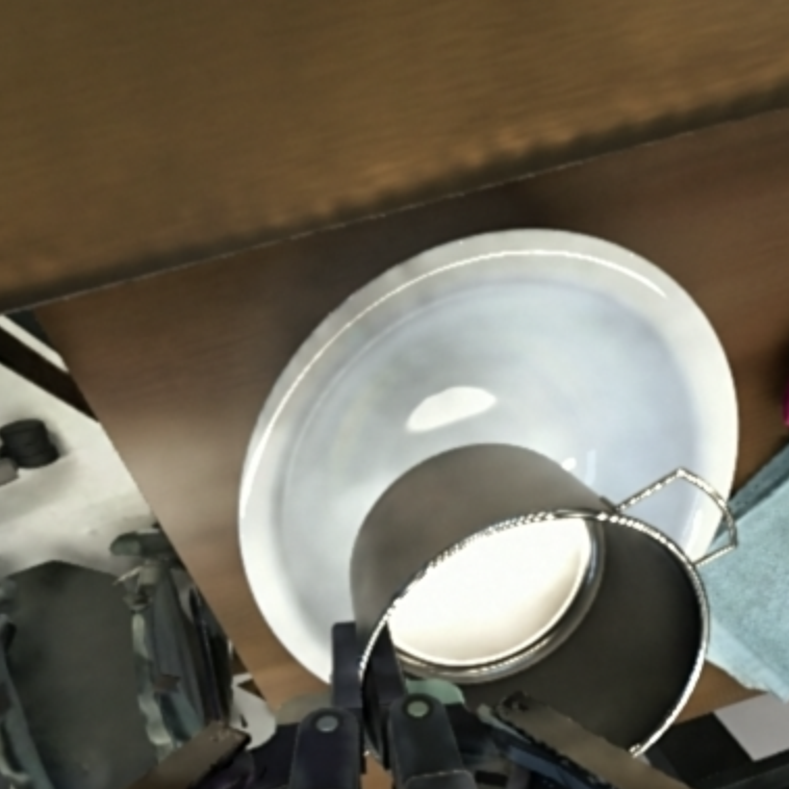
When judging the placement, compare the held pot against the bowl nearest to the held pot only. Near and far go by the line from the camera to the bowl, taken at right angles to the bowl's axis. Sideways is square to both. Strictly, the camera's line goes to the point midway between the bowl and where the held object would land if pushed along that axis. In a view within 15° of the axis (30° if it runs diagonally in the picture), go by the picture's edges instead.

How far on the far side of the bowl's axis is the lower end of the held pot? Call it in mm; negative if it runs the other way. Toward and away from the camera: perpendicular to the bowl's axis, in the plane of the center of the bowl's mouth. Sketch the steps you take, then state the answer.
Leading end at (477, 571), bowl at (505, 536)
Gap along the axis ≈ 37.2 mm
Pushed straight in, it lands at (451, 522)
Its miss has a component of 41.2 px closer to the camera
Scale that way ≈ 2.06 px/mm
Offset = 41.2 / 2.06 = 20.0 mm
Final answer: -20.0
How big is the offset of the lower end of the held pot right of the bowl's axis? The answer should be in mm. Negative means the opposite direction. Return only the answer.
-16.0
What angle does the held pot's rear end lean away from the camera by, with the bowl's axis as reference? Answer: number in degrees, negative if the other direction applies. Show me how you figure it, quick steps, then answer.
Leading end at (477, 571)
50 mm back along its center line: (520, 651)
If it were straight, that would be at (527, 663)
The difference has a component of 13.5 px closer to the camera
At about 2.42 px/mm, that's 13.5 / 2.42 = 5.6 mm
Its rear end leans asin(5.6 / 50) = 6° that way, so its leading end points farther from the camera
Final answer: -6
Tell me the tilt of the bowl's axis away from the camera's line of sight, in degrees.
36°
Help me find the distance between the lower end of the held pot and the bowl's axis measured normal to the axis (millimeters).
25.7 mm
